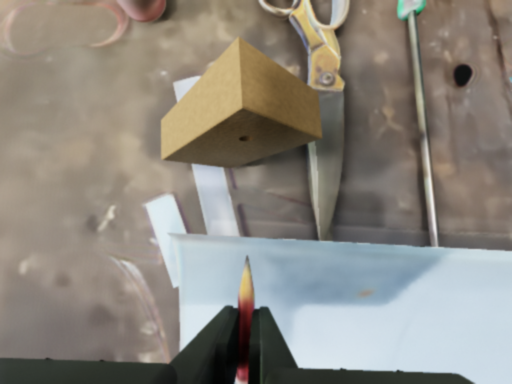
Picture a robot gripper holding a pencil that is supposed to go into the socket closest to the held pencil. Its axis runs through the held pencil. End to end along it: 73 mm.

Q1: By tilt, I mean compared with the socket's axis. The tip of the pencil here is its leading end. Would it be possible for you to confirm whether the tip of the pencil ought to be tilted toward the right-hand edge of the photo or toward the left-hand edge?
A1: It ought to be tilted toward the left-hand edge.
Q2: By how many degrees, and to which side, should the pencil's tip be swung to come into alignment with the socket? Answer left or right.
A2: 5 degrees, left
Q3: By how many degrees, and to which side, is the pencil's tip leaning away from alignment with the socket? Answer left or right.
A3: 5 degrees, right
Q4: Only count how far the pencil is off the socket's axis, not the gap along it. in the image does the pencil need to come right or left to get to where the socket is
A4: right
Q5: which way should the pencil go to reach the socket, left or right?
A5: right
